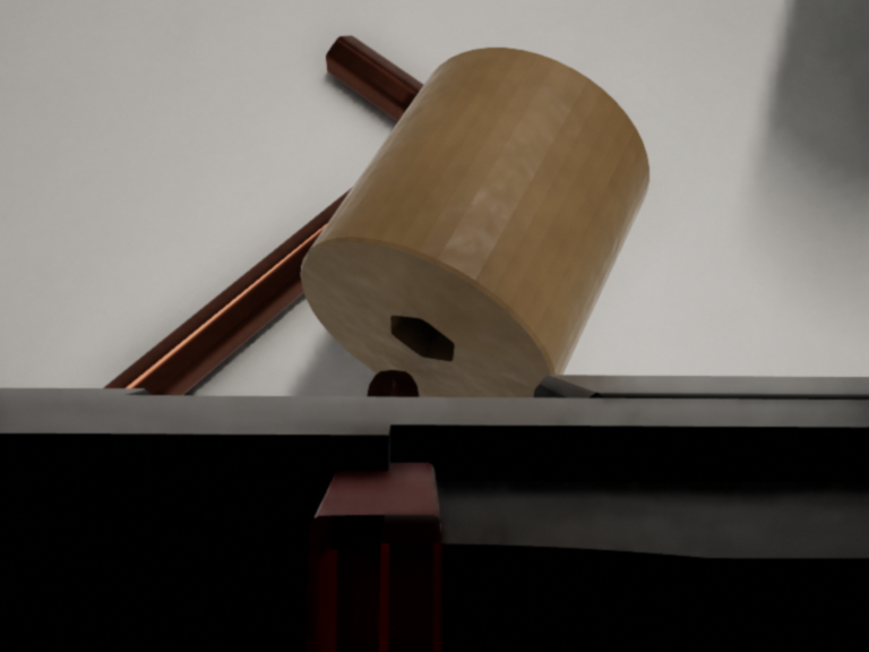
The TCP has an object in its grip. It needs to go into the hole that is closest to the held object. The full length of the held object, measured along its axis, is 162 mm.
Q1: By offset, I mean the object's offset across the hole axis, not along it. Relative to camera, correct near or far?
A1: Near
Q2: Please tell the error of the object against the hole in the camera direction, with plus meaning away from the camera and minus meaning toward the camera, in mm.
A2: +4 mm
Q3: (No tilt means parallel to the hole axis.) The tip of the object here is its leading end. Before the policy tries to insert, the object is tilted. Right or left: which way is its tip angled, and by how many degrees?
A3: Left, 28 degrees
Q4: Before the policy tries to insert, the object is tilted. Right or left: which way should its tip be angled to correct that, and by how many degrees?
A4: Right, 28 degrees
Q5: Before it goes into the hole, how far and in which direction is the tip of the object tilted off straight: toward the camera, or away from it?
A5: 10° toward the camera
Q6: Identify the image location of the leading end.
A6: (393, 372)
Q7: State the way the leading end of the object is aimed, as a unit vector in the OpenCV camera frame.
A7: [0.01, -0.96, 0.26]
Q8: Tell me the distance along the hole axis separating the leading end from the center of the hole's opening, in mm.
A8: 5 mm
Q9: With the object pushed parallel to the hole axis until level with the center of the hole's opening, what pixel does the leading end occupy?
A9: (409, 345)
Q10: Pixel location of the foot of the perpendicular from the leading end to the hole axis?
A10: (405, 367)
